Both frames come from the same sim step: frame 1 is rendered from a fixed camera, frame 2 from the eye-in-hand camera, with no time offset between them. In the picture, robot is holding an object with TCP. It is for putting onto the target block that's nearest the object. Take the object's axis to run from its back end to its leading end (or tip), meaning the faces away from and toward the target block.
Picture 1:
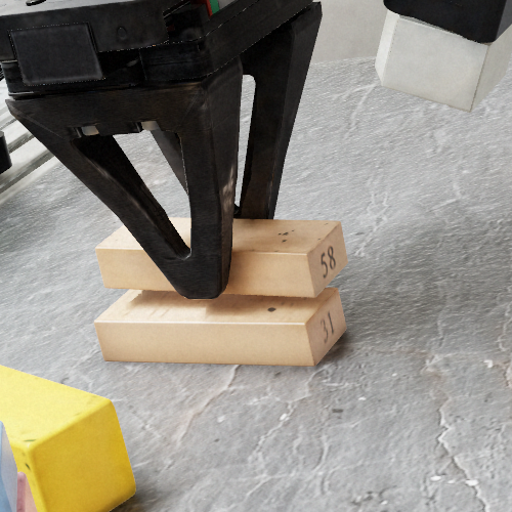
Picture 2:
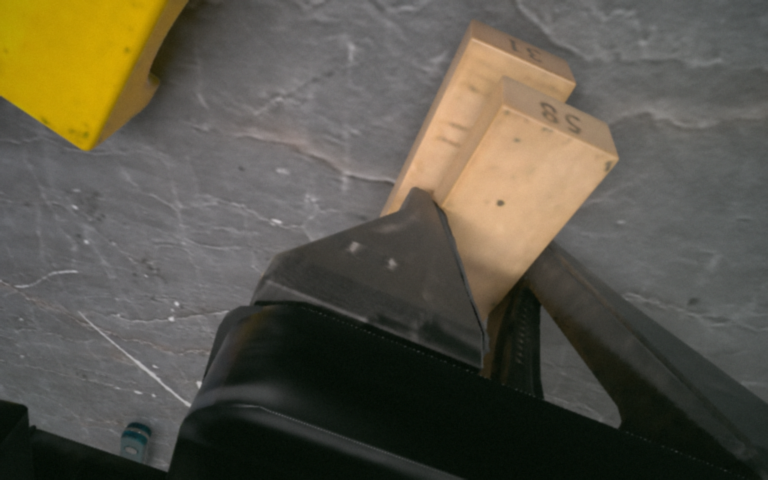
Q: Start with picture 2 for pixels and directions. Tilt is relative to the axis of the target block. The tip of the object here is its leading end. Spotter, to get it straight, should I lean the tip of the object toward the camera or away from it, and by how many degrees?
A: Away from the camera, 1.8°
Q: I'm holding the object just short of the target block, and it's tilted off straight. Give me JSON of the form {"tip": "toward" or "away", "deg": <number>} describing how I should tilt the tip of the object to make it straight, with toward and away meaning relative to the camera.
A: {"tip": "away", "deg": 1.8}
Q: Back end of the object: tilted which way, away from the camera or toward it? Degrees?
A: Away from the camera, 1.8°
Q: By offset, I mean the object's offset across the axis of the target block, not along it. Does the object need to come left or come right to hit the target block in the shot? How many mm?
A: Left, 5 mm
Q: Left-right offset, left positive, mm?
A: -5 mm
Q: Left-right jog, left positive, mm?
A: 5 mm
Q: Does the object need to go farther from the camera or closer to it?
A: Closer to the camera, by 5 mm.
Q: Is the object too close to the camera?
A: No.
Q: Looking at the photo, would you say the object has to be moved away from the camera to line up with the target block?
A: No
